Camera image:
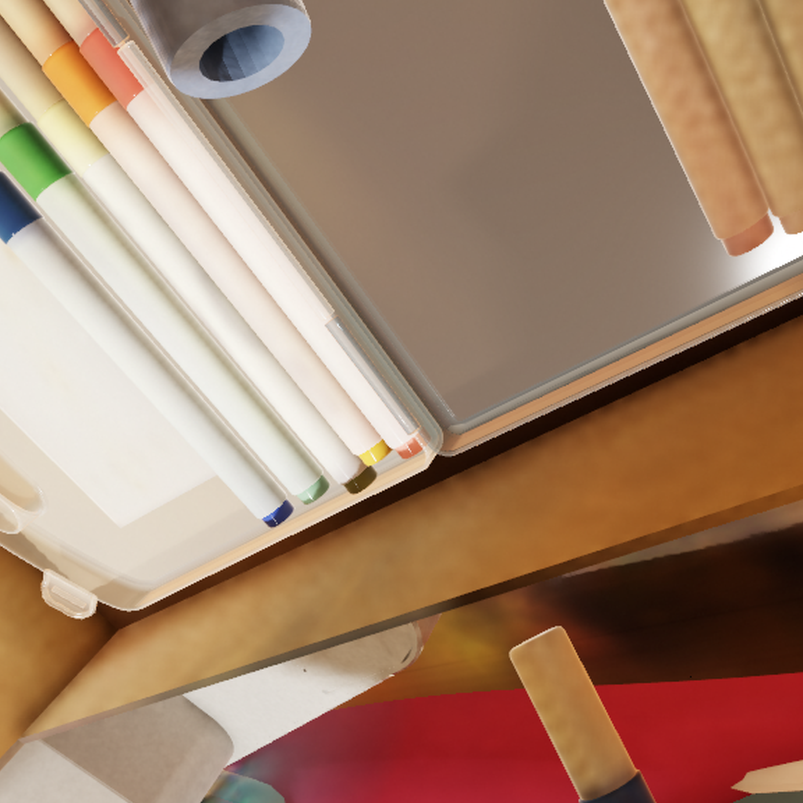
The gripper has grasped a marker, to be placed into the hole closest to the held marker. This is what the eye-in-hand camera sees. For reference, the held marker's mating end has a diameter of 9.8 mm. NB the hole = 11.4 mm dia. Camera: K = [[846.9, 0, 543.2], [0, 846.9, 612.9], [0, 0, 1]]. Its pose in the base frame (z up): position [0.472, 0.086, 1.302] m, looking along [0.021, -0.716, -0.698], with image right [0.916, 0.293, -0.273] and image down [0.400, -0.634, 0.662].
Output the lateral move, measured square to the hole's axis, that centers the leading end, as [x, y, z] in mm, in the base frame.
[0.2, 4.7, 7.9]
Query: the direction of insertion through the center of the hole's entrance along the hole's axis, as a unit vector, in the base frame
[-0.74, 0.58, -0.33]
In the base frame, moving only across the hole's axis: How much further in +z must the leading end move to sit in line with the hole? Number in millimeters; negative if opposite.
8
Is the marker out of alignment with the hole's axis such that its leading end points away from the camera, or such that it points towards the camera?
Away
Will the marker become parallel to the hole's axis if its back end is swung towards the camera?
No
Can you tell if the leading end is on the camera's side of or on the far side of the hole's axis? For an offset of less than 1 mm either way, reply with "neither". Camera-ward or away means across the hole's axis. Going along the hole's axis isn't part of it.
Far side
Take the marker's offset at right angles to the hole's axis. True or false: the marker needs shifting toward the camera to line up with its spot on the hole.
True
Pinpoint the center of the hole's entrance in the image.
[242, 54]
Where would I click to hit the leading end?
[534, 637]
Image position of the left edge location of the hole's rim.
[200, 73]
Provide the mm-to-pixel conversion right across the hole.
7.9
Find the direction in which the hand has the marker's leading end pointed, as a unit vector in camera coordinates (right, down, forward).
[-0.45, -0.89, -0.01]
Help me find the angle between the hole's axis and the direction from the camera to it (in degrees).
64.8°
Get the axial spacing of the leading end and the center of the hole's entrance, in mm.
87 mm
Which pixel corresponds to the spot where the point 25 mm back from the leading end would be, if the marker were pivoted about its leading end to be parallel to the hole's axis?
[597, 771]
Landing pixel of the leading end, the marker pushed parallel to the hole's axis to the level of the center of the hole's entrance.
[269, 80]
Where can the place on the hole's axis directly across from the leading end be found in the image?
[529, 654]
